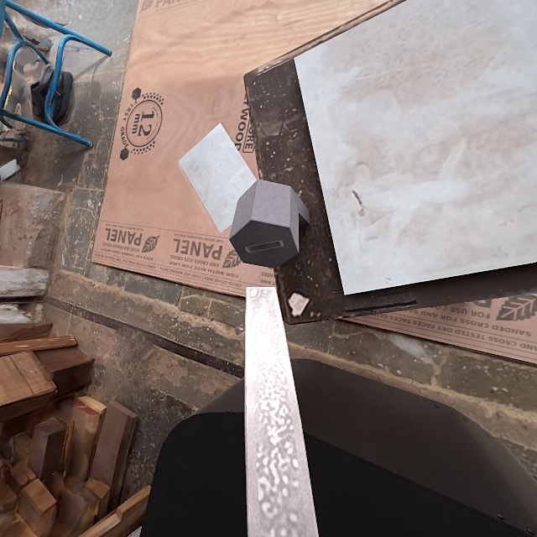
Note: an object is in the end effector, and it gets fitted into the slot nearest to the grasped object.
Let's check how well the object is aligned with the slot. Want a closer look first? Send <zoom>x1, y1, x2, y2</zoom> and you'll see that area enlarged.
<zoom>160, 200, 370, 410</zoom>
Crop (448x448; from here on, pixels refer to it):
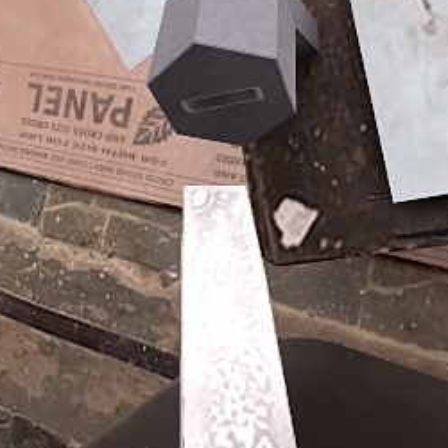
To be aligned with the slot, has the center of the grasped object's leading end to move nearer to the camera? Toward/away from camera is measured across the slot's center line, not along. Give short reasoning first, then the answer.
Leading end at (214, 188), slot at (221, 100)
Gap along the axis ≈ 31.8 mm
Pushed straight in, it lands at (223, 113)
Its miss has a component of 13.0 px further from the camera
Scale that way ≈ 2.03 px/mm
Offset = 13.0 / 2.03 = 6.4 mm
=> yes
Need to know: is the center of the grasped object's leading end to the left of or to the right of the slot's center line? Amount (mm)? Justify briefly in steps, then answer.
Leading end at (214, 188), slot at (221, 100)
Gap along the axis ≈ 31.8 mm
Pushed straight in, it lands at (223, 113)
Its miss has a component of 2.6 px to the right
Scale that way ≈ 2.94 px/mm
Offset = 2.6 / 2.94 = 0.9 mm
=> right, 0.9 mm
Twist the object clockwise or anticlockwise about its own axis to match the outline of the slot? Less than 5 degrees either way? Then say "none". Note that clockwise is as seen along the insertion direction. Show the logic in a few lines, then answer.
Across its leading end, its midline runs from (183, 188) to (246, 188)
Matched to the slot, that would run from (185, 196) to (245, 180)
So it's rolled about 27° clockwise
=> anticlockwise
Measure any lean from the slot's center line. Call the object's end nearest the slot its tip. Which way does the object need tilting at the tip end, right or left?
Right
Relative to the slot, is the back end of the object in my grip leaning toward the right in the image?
Yes
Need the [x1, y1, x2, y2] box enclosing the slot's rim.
[185, 87, 259, 111]
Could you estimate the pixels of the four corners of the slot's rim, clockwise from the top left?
(185, 101), (254, 87), (259, 98), (191, 111)
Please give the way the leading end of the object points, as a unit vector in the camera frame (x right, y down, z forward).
[-0.10, -0.79, 0.61]
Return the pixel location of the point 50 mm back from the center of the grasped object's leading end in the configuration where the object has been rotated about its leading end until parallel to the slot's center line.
(197, 350)
